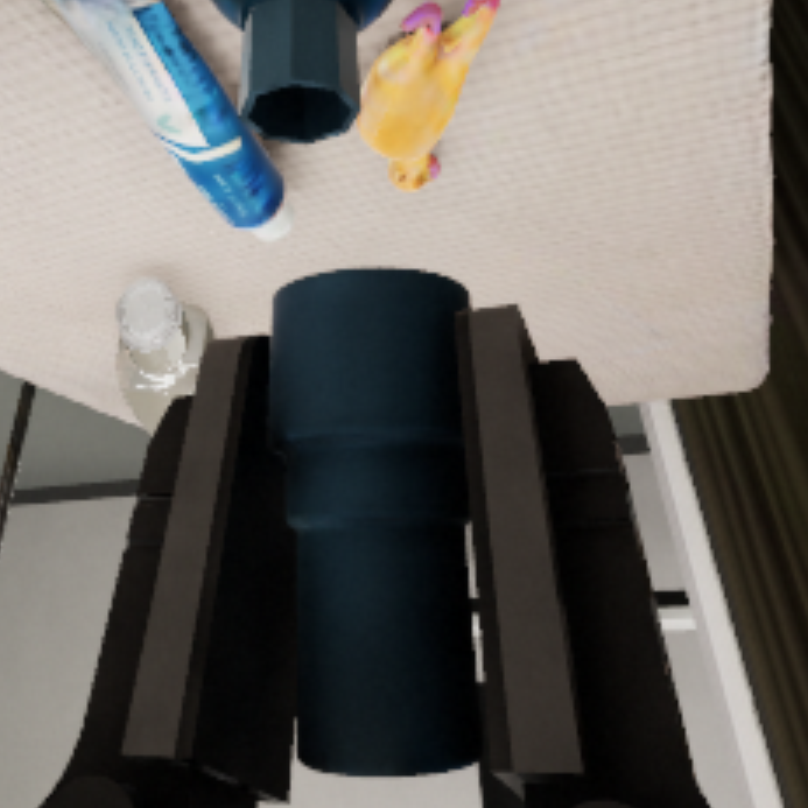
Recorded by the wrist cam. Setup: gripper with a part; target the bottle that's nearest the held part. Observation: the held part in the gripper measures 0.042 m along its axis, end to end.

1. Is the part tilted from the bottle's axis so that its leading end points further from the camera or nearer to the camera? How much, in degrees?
nearer, 5°

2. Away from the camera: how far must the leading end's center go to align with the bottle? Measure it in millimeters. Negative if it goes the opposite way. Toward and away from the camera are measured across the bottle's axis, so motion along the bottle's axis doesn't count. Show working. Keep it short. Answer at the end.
Leading end at (370, 293), bottle at (299, 114)
Gap along the axis ≈ 28.4 mm
Pushed straight on, it lands at (360, 102)
Its miss has a component of 10.8 px nearer to the camera
Scale that way ≈ 3.58 px/mm
Offset = 10.8 / 3.58 = 3.0 mm
Answer: 3.0

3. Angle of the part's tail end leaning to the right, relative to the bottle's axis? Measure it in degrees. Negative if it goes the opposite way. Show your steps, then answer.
Leading end at (370, 293)
30 mm back along its center line: (391, 600)
If it were straight, that would be at (387, 599)
The difference has a component of 6.0 px to the right
At about 9.9 px/mm, that's 6.0 / 9.9 = 0.6 mm
Its tail end leans asin(0.6 / 30) = 1° that way, so its leading end points to the left
Answer: 1
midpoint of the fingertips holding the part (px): (378, 415)
